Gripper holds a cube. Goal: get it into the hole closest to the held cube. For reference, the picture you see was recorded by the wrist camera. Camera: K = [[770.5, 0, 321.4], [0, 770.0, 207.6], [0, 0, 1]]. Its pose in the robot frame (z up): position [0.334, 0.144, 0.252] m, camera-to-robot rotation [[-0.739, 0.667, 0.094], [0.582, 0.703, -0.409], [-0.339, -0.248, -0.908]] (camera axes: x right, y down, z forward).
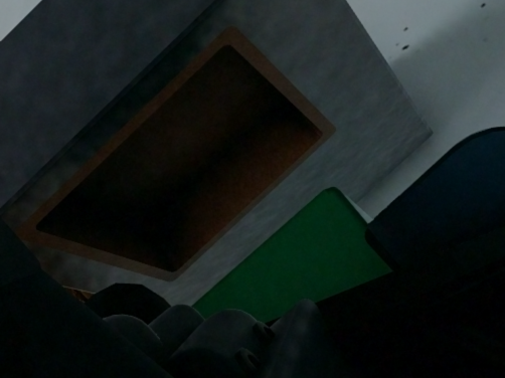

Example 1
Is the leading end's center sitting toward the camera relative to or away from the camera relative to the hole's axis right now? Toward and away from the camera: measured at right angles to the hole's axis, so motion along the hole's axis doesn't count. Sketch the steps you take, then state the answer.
Leading end at [281, 285], hole at [196, 175]
Gap along the axis ≈ 28.0 mm
Pushed straight in, it lands at [214, 197]
Its miss has a component of 27.7 px away from the camera
Scale that way ≈ 2.26 px/mm
Offset = 27.7 / 2.26 = 12.3 mm
Answer: away
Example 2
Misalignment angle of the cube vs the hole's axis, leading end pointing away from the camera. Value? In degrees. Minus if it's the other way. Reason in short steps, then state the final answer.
If it were straight, the cube would be seen about 68° from end-on
It's seen about 69° from end-on
Its rear end leans 69 - 68 = 1° away from the camera, so its leading end points toward the camera
Answer: -1
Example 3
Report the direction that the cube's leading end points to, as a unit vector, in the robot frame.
[-0.01, -1.00, 0.02]
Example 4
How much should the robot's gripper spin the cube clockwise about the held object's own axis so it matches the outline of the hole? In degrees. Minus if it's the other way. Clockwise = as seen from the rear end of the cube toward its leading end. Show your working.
Across its leading end, its midline runs from [198, 357] to [365, 211]
Matched to the hole, that would run from [200, 357] to [364, 211]
So it's rolled about 2° clockwise
Answer: -2
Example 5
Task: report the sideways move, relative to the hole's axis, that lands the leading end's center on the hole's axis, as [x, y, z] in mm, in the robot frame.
[-2.3, 0.0, 12.1]
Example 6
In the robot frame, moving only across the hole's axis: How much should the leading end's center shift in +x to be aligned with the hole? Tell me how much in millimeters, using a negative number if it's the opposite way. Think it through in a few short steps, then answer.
Move right ≈ -0.3 mm, along [-0.98, 0.00, -0.21]
Move away from the camera ≈ -12.3 mm, along [0.21, 0.00, -0.98]
x: -0.3 × -0.98 + -12.3 × 0.21 = -2.3 mm
Answer: -2.3
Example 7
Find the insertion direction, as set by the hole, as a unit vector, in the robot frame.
[0.00, -1.00, 0.00]
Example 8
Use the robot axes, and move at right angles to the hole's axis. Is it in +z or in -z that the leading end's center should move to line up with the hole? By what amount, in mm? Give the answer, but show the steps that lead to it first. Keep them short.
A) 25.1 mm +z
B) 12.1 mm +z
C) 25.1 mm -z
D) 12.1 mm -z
Move right ≈ -0.3 mm, along [-0.98, 0.00, -0.21]
Move away from the camera ≈ -12.3 mm, along [0.21, 0.00, -0.98]
z: -0.3 × -0.21 + -12.3 × -0.98 = 12.1 mm
Answer: B
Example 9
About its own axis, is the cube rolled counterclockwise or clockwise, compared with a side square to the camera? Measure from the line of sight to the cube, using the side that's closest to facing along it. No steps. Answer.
counterclockwise
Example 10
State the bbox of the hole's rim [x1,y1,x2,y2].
[32, 41, 324, 273]
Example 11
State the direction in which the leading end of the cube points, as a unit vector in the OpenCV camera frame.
[-0.58, -0.71, 0.39]
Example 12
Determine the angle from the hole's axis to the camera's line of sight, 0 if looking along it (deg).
58
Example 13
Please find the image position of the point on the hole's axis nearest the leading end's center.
[267, 268]
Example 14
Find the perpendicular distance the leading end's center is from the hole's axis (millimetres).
12.3
